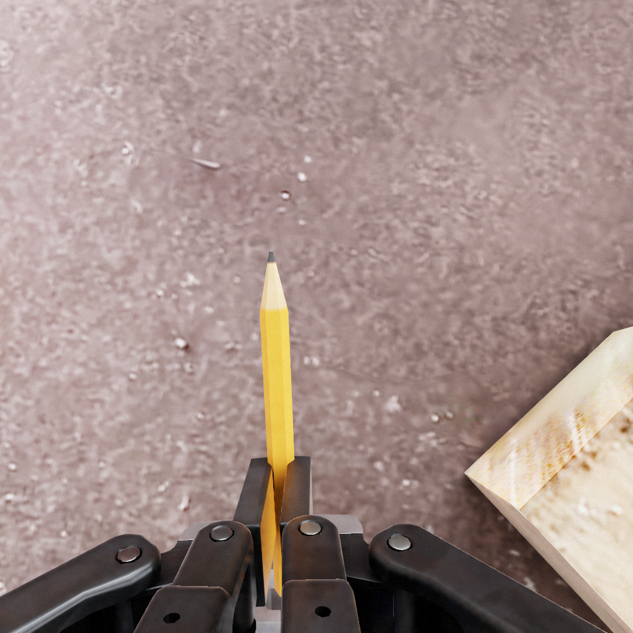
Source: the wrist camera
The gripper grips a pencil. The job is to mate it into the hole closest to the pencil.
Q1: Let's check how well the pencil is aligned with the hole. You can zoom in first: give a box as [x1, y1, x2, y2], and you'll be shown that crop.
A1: [240, 533, 340, 633]
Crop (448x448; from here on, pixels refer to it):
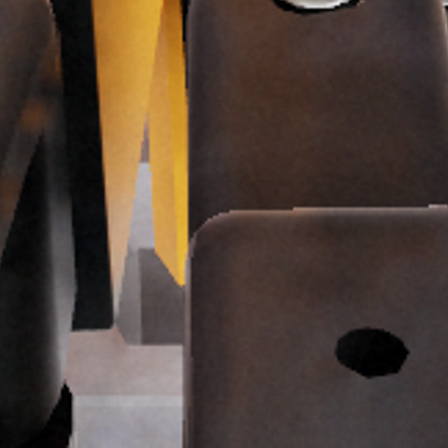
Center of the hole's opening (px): [168, 294]
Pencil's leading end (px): [211, 248]
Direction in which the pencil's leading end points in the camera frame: [0.03, 0.98, 0.21]
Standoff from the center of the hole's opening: 0.0052 m
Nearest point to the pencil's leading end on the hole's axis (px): [166, 231]
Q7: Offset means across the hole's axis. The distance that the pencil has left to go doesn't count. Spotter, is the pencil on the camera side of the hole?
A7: Yes
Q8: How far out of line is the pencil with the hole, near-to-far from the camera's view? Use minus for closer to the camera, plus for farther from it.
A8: -1.9 mm
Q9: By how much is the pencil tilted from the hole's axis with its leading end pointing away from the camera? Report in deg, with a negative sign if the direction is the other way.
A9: -2
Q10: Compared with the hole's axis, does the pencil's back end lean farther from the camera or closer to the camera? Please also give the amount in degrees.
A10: Farther, 2°
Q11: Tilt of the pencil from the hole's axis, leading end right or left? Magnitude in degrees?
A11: Right, 1°
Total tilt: 2°
